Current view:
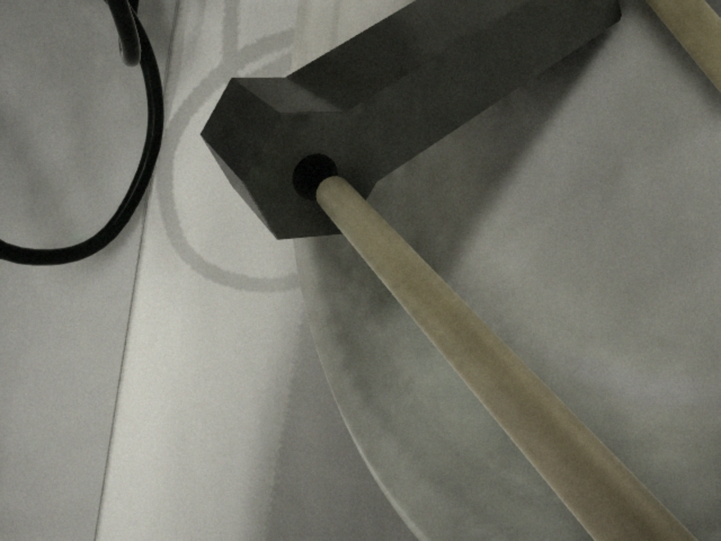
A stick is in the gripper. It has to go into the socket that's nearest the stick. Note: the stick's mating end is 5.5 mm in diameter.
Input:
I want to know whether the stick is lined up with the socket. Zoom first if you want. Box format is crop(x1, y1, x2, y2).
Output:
crop(280, 100, 440, 260)
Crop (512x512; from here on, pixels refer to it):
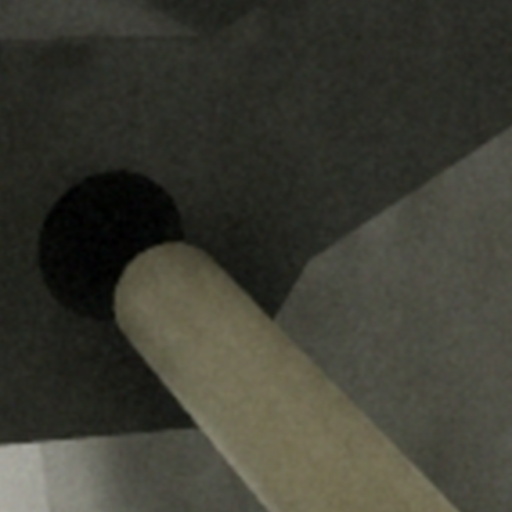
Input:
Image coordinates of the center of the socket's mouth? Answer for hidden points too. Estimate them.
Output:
(111,246)
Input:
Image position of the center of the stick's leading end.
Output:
(166,294)
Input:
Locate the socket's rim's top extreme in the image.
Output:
(109,170)
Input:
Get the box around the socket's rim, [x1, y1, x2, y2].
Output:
[37, 170, 184, 320]
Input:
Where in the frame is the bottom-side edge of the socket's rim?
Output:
(113,320)
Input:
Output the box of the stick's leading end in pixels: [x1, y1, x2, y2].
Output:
[110, 239, 221, 348]
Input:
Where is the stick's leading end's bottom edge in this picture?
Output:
(166,348)
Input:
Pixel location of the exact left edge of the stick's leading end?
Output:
(110,300)
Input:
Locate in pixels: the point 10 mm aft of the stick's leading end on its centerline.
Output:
(233,370)
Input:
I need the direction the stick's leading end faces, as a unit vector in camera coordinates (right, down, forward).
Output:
[-0.33, -0.42, 0.84]
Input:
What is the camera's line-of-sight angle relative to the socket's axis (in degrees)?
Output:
26
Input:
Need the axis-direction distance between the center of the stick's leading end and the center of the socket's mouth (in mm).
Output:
1.2
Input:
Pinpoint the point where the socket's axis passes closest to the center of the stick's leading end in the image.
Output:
(120,254)
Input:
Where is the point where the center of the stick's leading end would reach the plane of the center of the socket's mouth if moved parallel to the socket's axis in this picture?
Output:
(156,286)
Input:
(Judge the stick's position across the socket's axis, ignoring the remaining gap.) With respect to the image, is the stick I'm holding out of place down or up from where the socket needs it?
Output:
down
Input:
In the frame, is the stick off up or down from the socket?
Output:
down
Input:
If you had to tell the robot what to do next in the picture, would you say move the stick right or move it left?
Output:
I'd say move it left.
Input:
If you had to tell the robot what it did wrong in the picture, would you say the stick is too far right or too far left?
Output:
I'd say it's too far right.
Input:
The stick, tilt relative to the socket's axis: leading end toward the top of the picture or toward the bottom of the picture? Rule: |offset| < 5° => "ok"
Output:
ok
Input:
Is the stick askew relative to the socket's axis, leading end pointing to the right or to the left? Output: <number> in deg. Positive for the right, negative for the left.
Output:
+4
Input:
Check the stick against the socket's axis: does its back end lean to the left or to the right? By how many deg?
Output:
4° left
